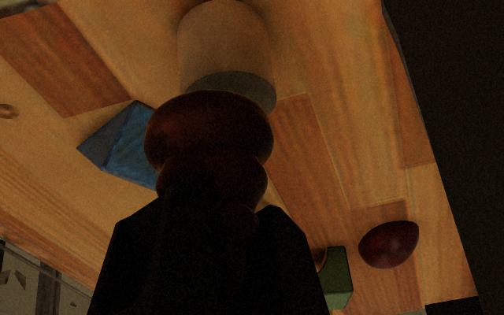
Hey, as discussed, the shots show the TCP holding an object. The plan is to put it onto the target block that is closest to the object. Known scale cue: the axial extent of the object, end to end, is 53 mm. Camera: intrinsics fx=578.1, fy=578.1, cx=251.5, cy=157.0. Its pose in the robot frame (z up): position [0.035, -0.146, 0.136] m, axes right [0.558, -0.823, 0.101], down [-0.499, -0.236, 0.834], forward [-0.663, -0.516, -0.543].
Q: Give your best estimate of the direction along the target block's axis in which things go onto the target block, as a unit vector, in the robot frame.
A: [0.00, 0.00, -1.00]
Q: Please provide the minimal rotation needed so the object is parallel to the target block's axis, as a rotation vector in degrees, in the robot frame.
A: [0, 0, 0]
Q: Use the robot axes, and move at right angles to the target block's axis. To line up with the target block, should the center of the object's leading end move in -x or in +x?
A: -x
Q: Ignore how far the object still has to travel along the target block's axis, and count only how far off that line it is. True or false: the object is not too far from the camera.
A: True
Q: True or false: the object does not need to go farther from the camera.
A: False
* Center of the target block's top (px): [229, 104]
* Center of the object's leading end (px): [207, 121]
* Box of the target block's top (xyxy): [180, 72, 276, 132]
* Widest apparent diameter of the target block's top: 97 px
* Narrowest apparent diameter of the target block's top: 60 px
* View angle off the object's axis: 53.2 degrees
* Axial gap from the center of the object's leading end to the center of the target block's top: 14 mm
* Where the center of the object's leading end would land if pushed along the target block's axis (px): [204, 82]
